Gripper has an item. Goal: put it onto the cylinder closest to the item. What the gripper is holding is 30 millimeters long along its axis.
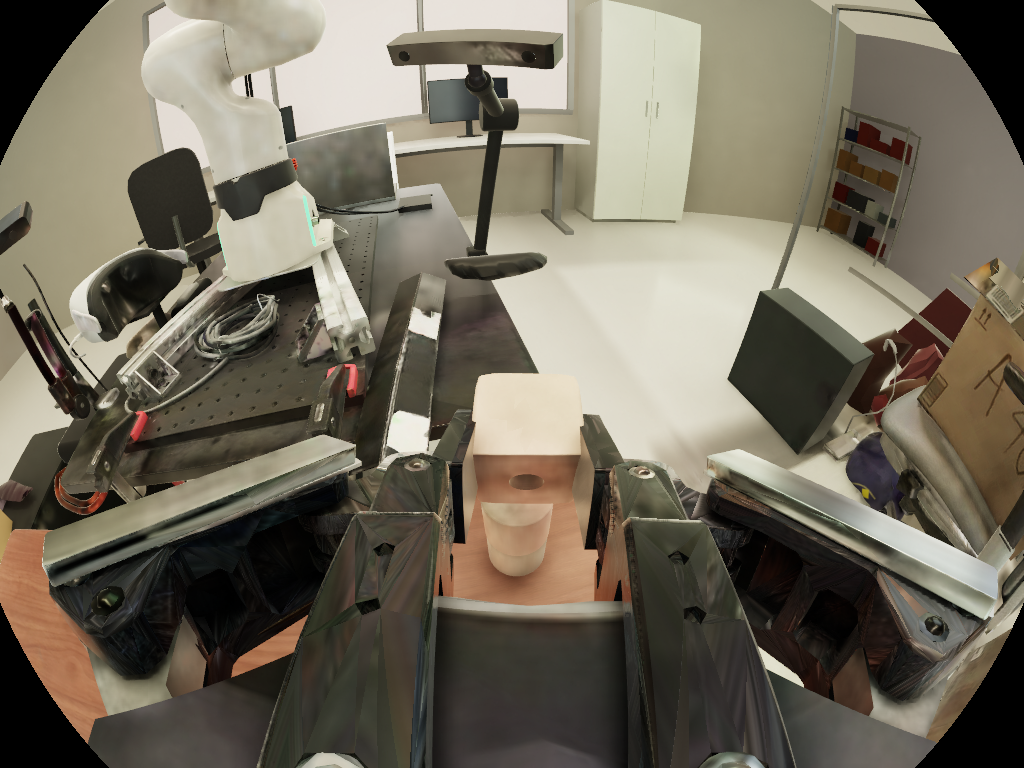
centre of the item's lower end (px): (525, 466)
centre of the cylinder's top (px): (517, 493)
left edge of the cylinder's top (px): (479, 493)
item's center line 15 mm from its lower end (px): (526, 441)
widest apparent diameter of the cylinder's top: 75 px
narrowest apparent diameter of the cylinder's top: 62 px
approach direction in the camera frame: [0.01, 0.76, 0.65]
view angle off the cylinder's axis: 33°
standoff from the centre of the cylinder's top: 25 mm
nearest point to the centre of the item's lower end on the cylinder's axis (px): (516, 454)
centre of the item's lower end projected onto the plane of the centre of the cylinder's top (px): (524, 504)
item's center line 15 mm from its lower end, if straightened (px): (526, 436)
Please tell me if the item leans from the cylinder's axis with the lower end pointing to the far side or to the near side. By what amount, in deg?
7° to the far side
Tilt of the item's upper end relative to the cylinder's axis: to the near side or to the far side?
near side
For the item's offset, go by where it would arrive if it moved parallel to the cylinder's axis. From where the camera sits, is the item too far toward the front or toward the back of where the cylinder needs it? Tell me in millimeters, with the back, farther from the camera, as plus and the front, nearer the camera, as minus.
-5 mm
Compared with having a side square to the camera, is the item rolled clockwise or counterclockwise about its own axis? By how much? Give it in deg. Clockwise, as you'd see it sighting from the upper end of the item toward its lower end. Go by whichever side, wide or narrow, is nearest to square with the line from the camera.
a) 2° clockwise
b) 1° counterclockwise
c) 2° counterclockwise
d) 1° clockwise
c
